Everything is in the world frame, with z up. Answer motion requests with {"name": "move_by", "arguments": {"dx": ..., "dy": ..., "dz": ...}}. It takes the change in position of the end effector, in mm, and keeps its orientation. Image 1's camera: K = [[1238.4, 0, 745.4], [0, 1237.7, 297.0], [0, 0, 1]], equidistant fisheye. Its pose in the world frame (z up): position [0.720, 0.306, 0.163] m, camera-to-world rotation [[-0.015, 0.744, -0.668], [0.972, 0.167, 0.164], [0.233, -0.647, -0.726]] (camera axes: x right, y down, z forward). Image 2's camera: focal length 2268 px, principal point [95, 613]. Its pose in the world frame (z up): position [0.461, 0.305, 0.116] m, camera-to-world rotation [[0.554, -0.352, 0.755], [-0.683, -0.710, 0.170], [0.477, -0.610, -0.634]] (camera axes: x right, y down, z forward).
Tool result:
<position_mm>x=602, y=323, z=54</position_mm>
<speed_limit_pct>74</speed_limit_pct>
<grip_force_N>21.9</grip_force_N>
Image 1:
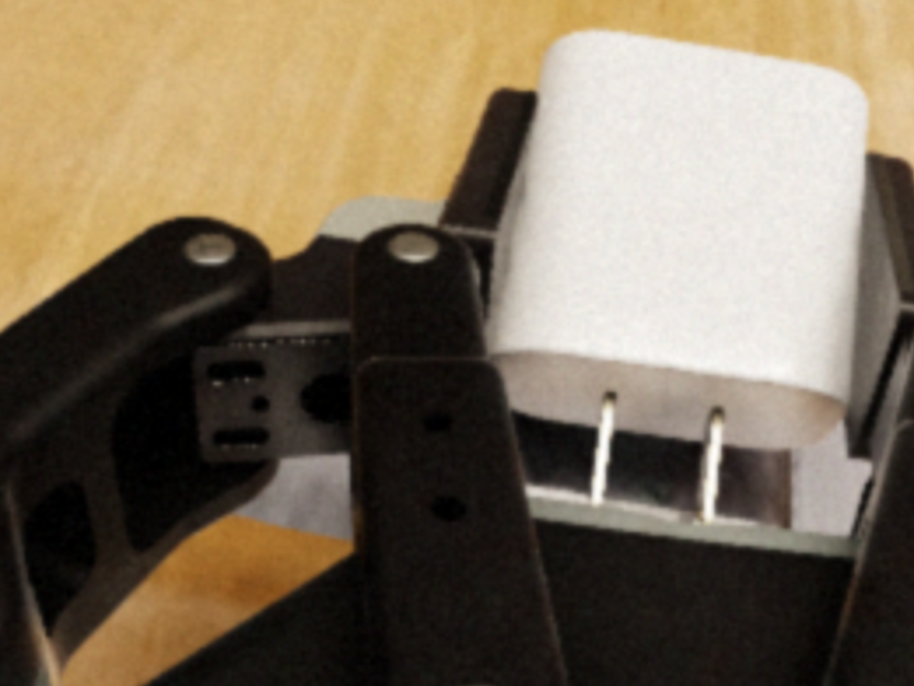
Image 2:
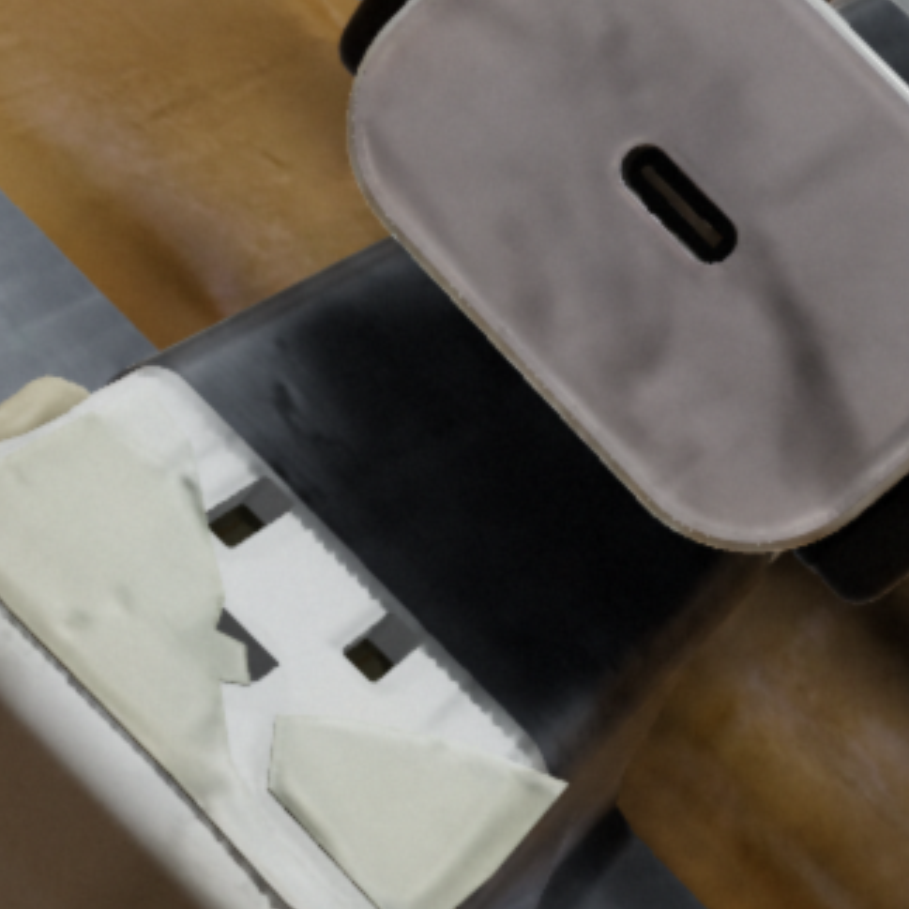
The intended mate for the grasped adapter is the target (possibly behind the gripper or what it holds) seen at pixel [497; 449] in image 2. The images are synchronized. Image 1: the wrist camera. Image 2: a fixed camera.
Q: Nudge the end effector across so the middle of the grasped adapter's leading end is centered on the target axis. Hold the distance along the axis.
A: {"name": "move_by", "arguments": {"dx": 4, "dy": 0, "dz": 0}}
